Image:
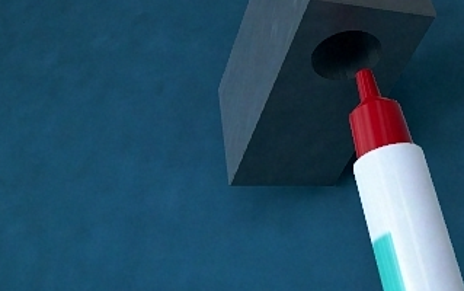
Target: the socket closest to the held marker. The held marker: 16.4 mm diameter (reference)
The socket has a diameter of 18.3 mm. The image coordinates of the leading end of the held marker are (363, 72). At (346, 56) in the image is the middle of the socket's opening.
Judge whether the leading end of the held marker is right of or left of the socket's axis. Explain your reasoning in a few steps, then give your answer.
Leading end at (363, 72), socket at (346, 56)
Gap along the axis ≈ 6.5 mm
Pushed straight in, it lands at (357, 53)
Its miss has a component of 11.4 px right
Scale that way ≈ 3.99 px/mm
Offset = 11.4 / 3.99 = 2.9 mm
Answer: right
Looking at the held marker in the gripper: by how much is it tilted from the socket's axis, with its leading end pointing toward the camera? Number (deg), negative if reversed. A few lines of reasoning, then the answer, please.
If it were straight, the held marker would be seen about 51° from end-on
It's seen about 62° from end-on
Its tail end leans 62 - 51 = 11° away from the camera, so its leading end points toward the camera
Answer: +11
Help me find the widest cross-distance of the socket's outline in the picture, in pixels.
73 px
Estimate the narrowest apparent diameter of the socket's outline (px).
47 px
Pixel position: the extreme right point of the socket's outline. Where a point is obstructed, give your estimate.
(381, 46)
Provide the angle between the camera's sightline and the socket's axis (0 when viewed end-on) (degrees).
49°
